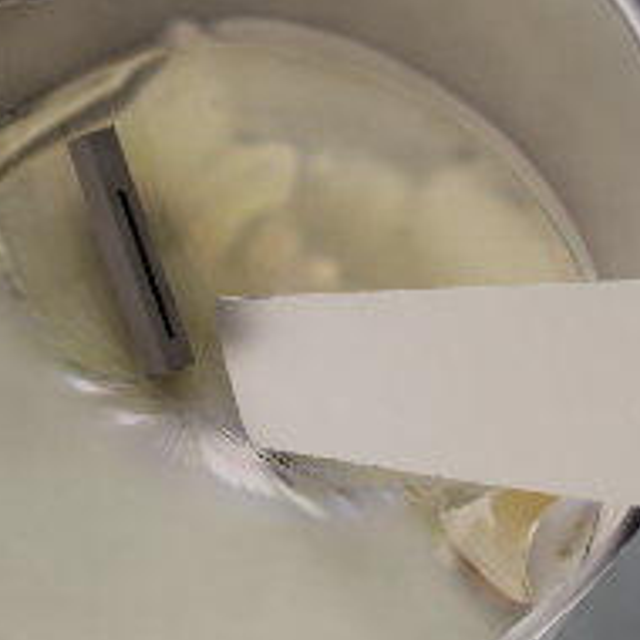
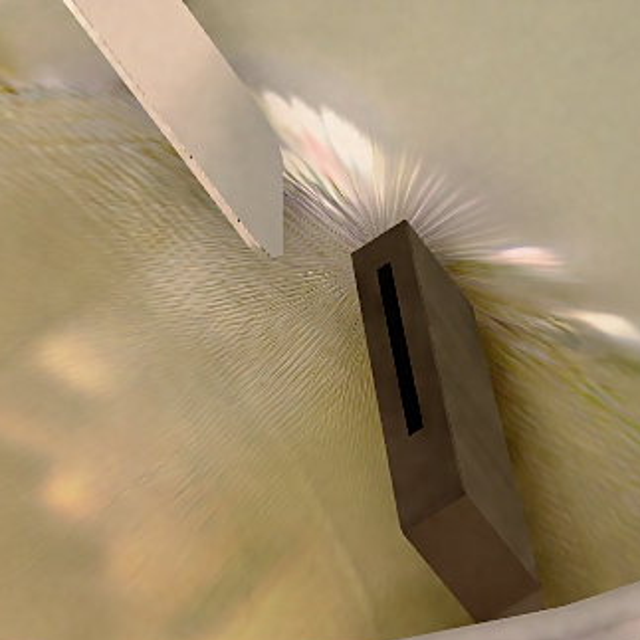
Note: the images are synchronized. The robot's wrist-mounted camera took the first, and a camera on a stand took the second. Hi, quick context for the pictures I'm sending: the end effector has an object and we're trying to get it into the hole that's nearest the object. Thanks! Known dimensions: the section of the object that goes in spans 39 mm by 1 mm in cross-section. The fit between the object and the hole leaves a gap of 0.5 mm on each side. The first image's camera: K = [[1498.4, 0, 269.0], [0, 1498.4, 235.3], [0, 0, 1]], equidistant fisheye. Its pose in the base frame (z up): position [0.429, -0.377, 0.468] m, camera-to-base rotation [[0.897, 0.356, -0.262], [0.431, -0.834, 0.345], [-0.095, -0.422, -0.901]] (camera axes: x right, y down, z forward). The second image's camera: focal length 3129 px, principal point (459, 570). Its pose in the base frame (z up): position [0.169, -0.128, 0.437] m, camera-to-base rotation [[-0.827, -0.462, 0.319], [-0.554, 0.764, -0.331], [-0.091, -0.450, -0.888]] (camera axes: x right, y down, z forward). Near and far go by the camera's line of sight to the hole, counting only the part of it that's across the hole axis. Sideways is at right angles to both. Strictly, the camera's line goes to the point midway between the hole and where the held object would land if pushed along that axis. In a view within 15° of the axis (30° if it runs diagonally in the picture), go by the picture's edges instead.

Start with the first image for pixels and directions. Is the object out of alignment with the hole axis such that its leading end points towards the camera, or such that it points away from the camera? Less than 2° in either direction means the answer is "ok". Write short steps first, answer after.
If it were straight, the object would be seen about 25° from end-on
It's seen about 24° from end-on
Its back end leans 25 - 24 = 1° towards the camera, so its leading end points away from the camera
=> ok

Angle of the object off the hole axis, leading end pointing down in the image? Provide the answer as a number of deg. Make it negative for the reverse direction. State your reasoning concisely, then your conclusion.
Leading end at (229, 371)
50 mm back along its center line: (322, 379)
If it were straight, that would be at (322, 369)
The difference has a component of 9.9 px down in the image
At about 4.45 px/mm, that's 9.9 / 4.45 = 2.2 mm
Its back end leans asin(2.2 / 50) = 3° that way, so its leading end points up in the image
=> -3

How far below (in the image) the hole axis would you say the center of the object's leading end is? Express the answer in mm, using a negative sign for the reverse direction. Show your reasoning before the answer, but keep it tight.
Leading end at (229, 371), hole at (146, 264)
Gap along the axis ≈ 8.2 mm
Pushed straight in, it lands at (216, 372)
Its miss has a component of 115.0 px down in the image
Scale that way ≈ 3.9 px/mm
Offset = 115.0 / 3.9 = 29.5 mm
=> 29.5

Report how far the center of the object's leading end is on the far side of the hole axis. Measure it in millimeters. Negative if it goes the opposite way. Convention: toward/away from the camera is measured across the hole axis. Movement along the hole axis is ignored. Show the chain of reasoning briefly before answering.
The first image: leading end at (229, 371), hole at (146, 264)
The second image: leading end at (280, 209), hole at (398, 345)
Let g be the gap along the axis, d the offset away from the first image's camera, and s the offset downward in the first image
s ≈ 29.5 mm
In the first image it looks 15.1 mm out along the axis: 0.37 g + 0.92 d - 0.1 s = 15.1
In the second image it looks 22.4 mm out along the axis: 0.89 g + 0.2 d + 0.4 s = 22.4
Solving: g = 8.2 mm, d = 16.3 mm
=> 16.3

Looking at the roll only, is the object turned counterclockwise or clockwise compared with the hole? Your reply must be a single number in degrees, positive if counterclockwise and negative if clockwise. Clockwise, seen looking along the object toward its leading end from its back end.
-3

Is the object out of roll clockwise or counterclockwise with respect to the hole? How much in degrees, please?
clockwise, 3°
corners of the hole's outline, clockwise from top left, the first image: (117, 191), (124, 189), (175, 336), (168, 339)
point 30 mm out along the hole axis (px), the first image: (192, 254)
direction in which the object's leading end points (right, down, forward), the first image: [-0.44, 0.05, 0.90]
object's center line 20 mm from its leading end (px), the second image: (189, 85)
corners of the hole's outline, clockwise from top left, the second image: (376, 270), (389, 261), (423, 427), (409, 436)
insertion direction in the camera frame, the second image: [0.54, 0.67, 0.51]
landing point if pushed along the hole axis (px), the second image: (317, 256)

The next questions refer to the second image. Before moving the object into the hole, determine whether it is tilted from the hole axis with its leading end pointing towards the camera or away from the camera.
towards

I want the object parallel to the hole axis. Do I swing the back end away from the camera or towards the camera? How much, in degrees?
towards, 2°
